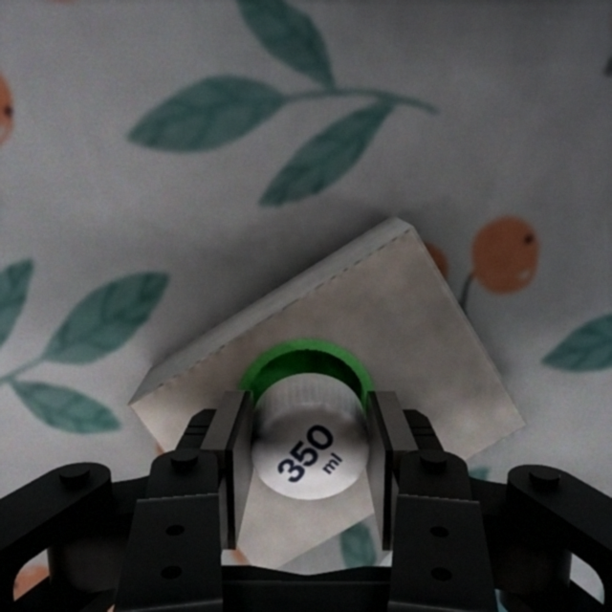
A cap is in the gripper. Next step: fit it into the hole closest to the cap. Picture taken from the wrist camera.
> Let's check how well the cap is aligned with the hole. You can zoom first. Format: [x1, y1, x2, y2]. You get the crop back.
[200, 290, 420, 510]
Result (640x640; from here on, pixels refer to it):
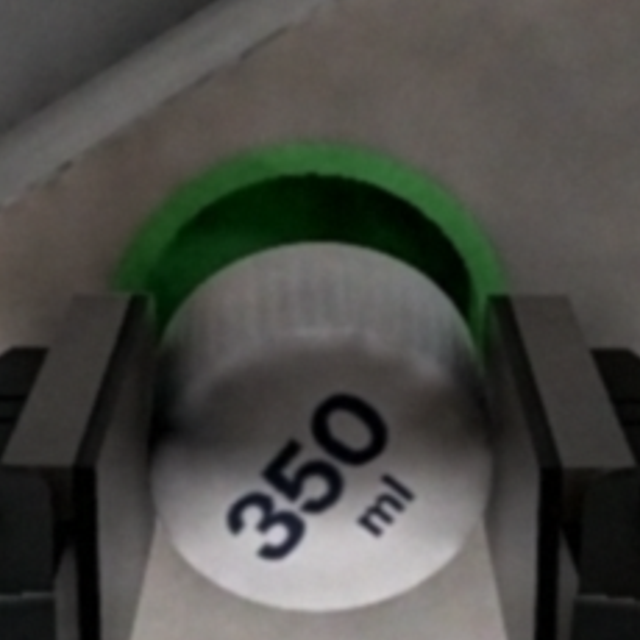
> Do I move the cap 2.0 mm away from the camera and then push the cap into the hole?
No. That move goes the wrong way. Swing the cap's back end 11° toward the camera, pivoting on its leading end. Shift the cap 2.0 mm toward the camera. Then slide it straight in.
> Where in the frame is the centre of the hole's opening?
[308, 339]
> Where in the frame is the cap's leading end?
[315, 381]
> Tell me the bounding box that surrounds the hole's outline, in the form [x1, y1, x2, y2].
[134, 173, 482, 498]
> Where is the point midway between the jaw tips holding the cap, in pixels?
[320, 427]
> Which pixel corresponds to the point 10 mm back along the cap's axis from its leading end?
[320, 448]
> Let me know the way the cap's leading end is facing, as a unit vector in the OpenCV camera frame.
[-0.04, -0.41, 0.91]
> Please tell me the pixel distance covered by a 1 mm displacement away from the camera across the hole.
9.9
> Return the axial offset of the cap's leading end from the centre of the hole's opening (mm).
5.0
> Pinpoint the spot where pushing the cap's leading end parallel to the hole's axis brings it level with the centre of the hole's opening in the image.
[313, 358]
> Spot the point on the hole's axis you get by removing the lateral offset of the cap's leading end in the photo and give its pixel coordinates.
[311, 361]
